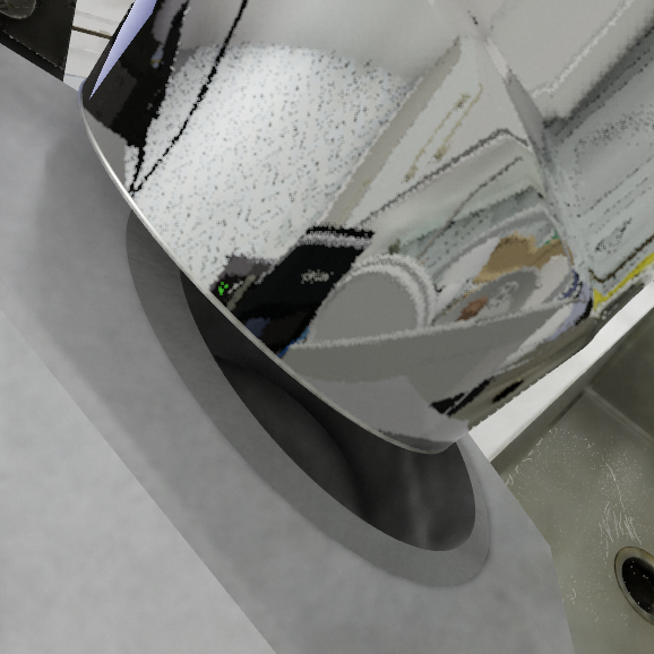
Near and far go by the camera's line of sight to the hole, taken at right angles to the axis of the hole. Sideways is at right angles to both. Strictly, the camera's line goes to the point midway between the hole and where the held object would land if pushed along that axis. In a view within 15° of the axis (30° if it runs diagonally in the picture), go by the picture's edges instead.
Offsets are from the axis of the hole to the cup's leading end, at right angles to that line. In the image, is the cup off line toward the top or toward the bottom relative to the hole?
Toward the top
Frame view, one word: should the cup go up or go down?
down
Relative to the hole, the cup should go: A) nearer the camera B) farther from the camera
B
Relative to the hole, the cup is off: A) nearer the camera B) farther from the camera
A
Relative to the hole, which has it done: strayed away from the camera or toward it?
toward
